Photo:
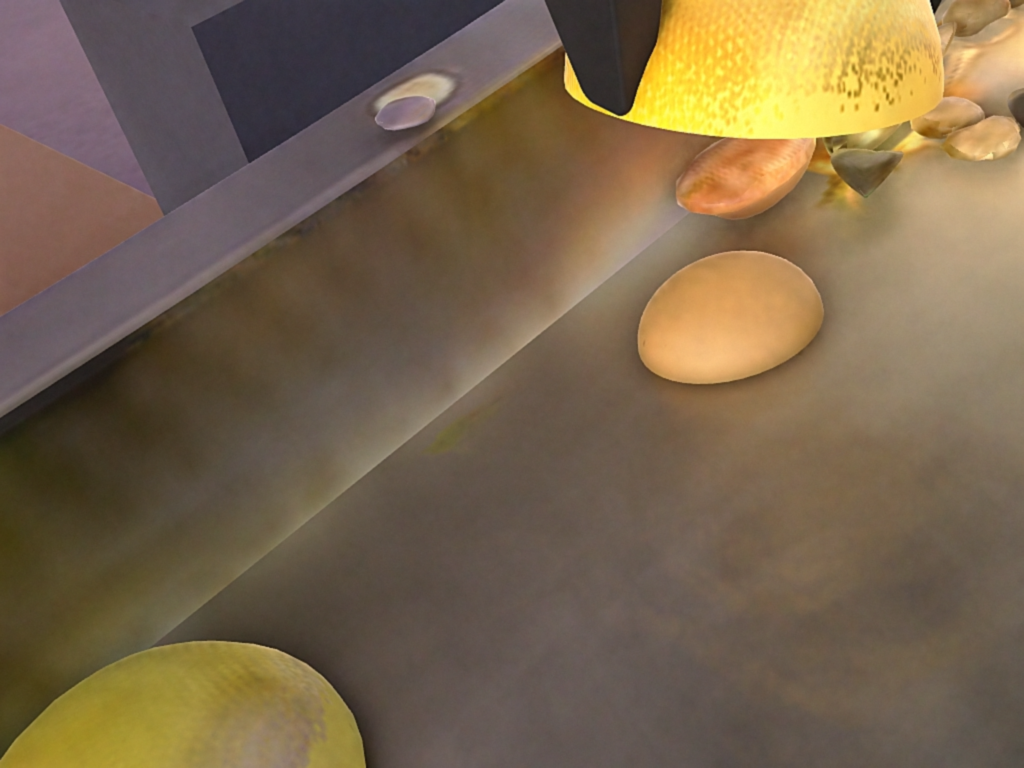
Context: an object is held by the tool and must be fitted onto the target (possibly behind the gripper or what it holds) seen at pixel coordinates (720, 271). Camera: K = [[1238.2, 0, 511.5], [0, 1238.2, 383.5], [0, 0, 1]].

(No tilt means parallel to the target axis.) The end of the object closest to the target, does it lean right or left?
It leans left.
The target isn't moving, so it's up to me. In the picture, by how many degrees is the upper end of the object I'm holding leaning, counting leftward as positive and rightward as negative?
-11°
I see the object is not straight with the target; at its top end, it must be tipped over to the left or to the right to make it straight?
It must be tipped to the left.
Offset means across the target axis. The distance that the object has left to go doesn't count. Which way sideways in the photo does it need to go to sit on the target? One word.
left
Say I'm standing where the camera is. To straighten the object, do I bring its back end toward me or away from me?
Toward
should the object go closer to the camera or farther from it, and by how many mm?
closer to the camera, 2 mm
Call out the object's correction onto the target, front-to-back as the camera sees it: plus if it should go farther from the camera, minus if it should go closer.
-2 mm
